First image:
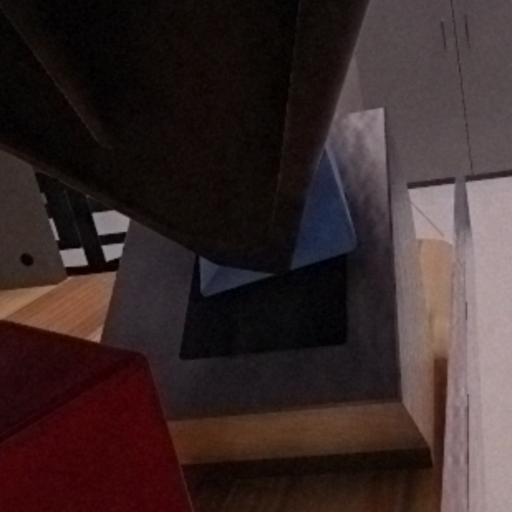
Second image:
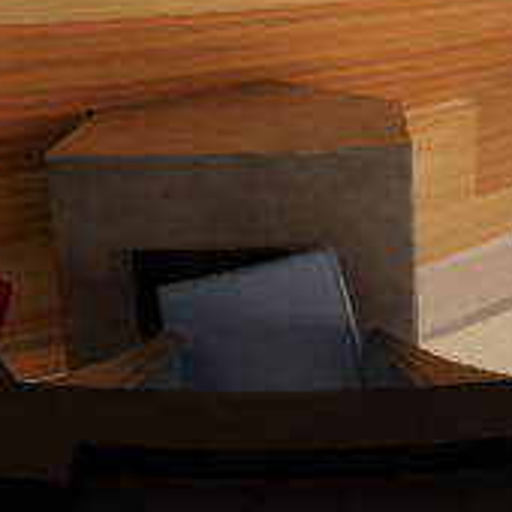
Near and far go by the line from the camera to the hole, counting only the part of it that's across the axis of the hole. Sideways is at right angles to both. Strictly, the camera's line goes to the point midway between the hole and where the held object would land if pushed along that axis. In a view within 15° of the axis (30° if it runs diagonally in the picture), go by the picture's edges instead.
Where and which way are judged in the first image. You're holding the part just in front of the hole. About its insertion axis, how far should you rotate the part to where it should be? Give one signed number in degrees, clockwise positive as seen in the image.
+12°
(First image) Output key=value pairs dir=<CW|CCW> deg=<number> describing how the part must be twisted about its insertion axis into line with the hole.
dir=CW deg=12
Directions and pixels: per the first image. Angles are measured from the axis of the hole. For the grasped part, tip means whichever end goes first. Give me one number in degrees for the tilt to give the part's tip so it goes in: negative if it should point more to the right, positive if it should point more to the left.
-2°
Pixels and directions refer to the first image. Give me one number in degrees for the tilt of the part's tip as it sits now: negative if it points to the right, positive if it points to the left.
+2°
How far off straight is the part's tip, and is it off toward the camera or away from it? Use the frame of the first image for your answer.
2°, toward the camera
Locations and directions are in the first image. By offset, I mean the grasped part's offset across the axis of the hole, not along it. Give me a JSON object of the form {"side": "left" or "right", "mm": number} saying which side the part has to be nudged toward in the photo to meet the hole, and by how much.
{"side": "left", "mm": 7.0}
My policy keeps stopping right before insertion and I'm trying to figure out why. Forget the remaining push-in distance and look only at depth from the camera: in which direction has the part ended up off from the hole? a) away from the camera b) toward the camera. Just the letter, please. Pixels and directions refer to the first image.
a
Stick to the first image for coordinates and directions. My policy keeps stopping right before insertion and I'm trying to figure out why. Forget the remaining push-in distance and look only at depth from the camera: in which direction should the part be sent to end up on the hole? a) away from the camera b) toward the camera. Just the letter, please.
b
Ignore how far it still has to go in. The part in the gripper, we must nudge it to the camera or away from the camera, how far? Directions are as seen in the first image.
To the camera, 8.8 mm.
